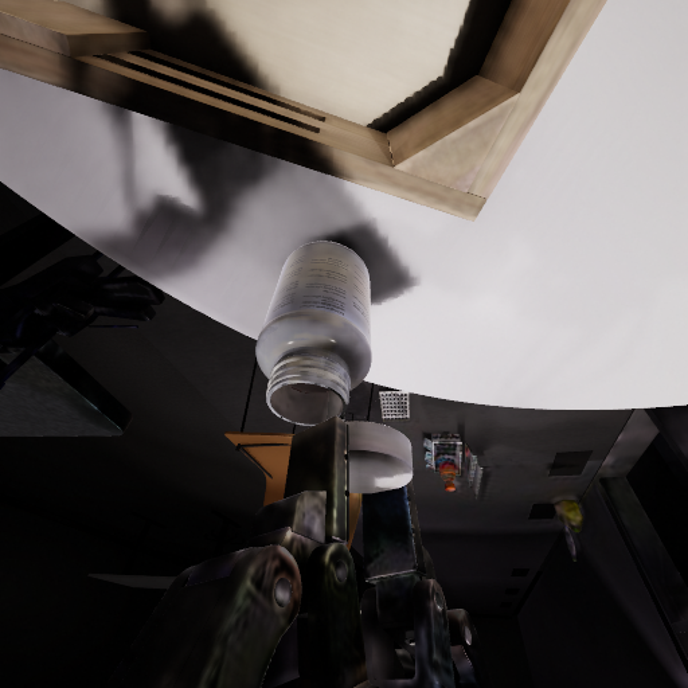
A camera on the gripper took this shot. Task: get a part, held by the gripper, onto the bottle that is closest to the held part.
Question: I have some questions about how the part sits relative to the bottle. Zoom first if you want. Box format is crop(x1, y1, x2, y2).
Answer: crop(220, 260, 500, 540)
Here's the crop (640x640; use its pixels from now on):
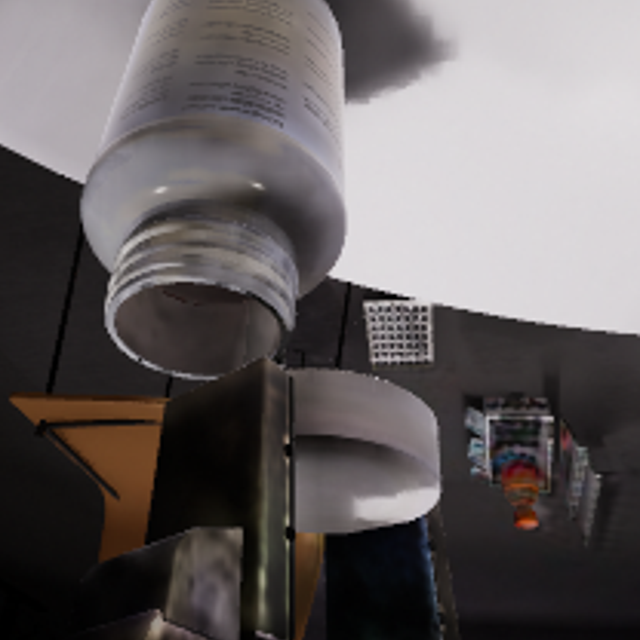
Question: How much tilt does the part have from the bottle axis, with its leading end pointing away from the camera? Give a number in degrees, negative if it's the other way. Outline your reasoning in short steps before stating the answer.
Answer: Leading end at (319,428)
10 mm back along its center line: (317,485)
If it were straight, that would be at (318,485)
The difference has a component of 0.0 px farther from the camera
At about 2.55 px/mm, that's 0.0 / 2.55 = 0.0 mm
Its rear end leans asin(0.0 / 10) = 0° that way
=> 0
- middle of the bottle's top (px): (198,333)
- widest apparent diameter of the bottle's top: 186 px
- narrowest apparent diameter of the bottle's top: 102 px
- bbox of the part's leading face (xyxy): [205, 367, 436, 477]
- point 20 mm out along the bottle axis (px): (182,434)
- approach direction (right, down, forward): [0.05, -0.71, 0.70]
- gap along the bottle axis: 16.2 mm
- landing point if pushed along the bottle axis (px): (320,347)
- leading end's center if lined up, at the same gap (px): (185,413)
